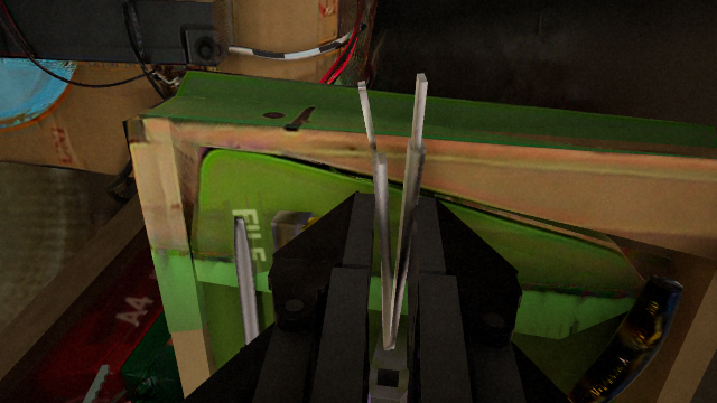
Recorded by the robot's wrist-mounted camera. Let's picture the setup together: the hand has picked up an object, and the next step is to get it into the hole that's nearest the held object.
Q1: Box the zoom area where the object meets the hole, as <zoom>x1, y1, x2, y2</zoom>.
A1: <zoom>310, 223, 490, 403</zoom>
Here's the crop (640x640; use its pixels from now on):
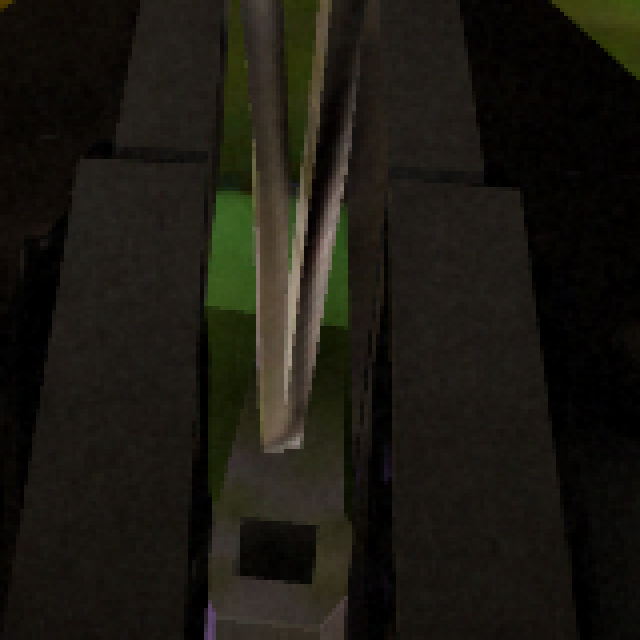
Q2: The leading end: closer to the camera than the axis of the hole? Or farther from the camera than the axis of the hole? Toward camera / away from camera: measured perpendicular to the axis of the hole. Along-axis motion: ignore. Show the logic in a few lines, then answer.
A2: Leading end at [279, 428], hole at [275, 550]
Gap along the axis ≈ 19.1 mm
Pushed straight in, it lands at [274, 561]
Its miss has a component of 10.9 px closer to the camera
Scale that way ≈ 7.26 px/mm
Offset = 10.9 / 7.26 = 1.5 mm
Answer: Closer
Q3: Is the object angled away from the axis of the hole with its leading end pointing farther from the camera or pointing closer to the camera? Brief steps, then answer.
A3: Leading end at [279, 428]
50 mm back along its center line: [298, 52]
If it were straight, that would be at [293, 8]
The difference has a component of 39.4 px closer to the camera
At about 5.79 px/mm, that's 39.4 / 5.79 = 6.8 mm
Its back end leans asin(6.8 / 50) = 8° that way, so its leading end points farther from the camera
Answer: Farther
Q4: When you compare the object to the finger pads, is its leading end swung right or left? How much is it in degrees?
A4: Right, 2 degrees
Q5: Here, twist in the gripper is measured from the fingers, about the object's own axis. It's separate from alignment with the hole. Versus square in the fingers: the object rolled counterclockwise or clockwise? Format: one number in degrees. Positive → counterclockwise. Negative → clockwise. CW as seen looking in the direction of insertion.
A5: 6
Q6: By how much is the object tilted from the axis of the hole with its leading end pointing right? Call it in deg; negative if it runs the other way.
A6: -1
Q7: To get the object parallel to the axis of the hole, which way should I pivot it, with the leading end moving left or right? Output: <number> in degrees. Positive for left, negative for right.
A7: -1
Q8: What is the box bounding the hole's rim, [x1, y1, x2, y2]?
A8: [231, 516, 318, 585]
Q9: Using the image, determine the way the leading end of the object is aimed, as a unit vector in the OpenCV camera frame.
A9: [0.00, 0.82, 0.57]
